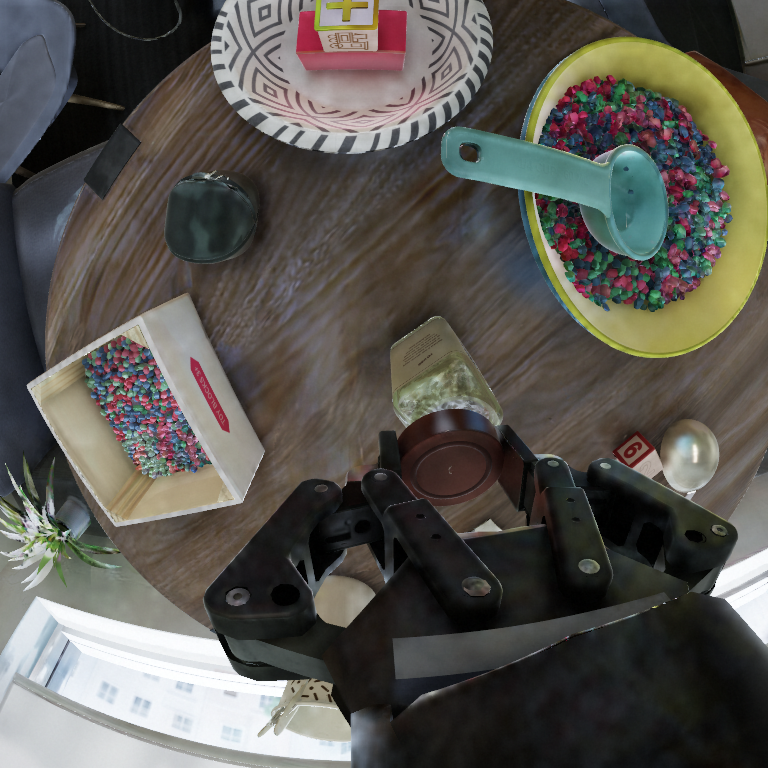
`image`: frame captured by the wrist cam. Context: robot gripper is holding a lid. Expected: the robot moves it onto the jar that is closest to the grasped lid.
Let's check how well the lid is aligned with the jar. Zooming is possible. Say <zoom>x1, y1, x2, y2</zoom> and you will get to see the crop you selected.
<zoom>310, 340, 500, 530</zoom>
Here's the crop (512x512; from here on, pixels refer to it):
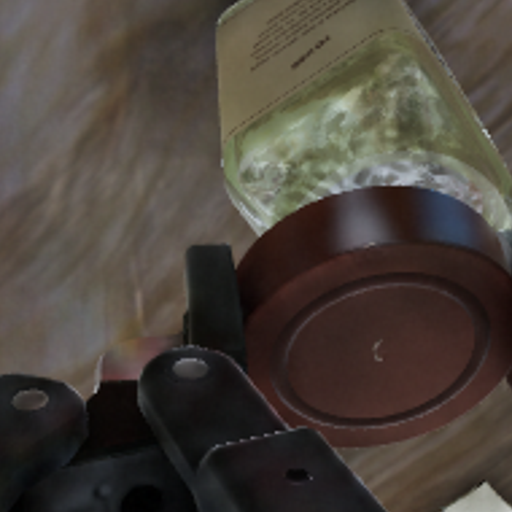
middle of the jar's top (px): [398, 258]
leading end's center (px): [367, 298]
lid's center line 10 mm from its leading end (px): [378, 344]
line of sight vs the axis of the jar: 33°
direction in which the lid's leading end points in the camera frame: [-0.05, -0.57, 0.82]
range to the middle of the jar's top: 17.1 cm
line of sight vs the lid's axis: 46°
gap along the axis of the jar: 6 mm
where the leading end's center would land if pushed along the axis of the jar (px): [361, 276]
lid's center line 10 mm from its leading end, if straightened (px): [376, 335]
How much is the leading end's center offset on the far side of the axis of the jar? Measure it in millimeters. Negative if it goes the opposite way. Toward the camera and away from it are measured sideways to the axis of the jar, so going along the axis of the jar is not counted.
1
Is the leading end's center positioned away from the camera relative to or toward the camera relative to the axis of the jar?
away
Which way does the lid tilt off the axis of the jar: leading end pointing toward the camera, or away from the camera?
toward
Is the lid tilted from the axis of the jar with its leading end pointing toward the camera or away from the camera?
toward
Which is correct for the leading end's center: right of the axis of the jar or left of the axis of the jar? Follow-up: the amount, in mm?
6 mm left
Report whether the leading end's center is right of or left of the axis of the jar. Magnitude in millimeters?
6 mm left
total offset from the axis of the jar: 7 mm
